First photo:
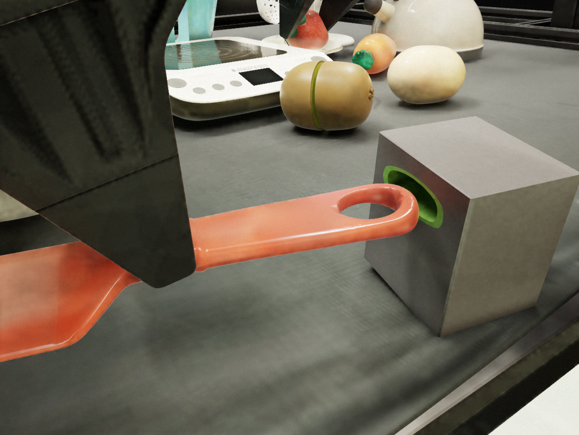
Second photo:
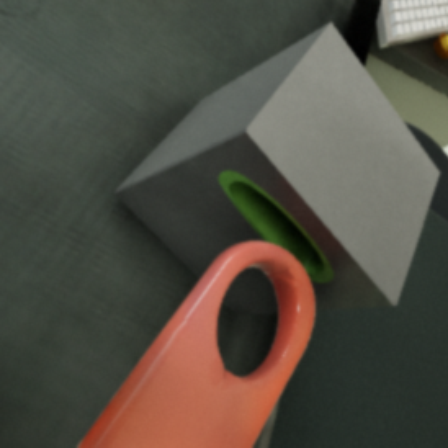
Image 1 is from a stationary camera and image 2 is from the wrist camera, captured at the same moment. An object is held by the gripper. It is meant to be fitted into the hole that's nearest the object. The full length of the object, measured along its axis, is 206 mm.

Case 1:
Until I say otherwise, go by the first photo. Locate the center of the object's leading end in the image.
(411, 202)
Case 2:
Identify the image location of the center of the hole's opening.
(411, 193)
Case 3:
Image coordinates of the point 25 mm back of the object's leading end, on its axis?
(336, 217)
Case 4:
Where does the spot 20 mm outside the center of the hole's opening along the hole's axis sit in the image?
(354, 205)
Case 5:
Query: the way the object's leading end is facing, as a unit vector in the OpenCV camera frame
[0.93, -0.18, 0.32]
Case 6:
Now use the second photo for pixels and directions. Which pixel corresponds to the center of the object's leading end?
(288, 259)
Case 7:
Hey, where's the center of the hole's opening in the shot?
(278, 229)
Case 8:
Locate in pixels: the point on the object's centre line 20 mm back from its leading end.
(236, 350)
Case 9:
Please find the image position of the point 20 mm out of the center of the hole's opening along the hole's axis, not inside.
(226, 315)
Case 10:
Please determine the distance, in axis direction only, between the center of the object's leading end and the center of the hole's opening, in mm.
3
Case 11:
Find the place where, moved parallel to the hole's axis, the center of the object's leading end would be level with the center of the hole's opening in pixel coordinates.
(295, 246)
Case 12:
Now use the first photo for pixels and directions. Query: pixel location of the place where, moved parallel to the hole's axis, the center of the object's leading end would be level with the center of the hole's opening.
(421, 200)
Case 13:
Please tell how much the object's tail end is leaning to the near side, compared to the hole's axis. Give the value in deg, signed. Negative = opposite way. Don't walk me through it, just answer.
-1
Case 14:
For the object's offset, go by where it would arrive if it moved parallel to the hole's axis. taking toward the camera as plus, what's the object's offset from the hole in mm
+4 mm
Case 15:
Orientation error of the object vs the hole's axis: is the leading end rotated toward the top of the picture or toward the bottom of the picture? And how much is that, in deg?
1° down
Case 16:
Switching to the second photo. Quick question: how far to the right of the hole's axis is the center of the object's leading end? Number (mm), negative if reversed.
5
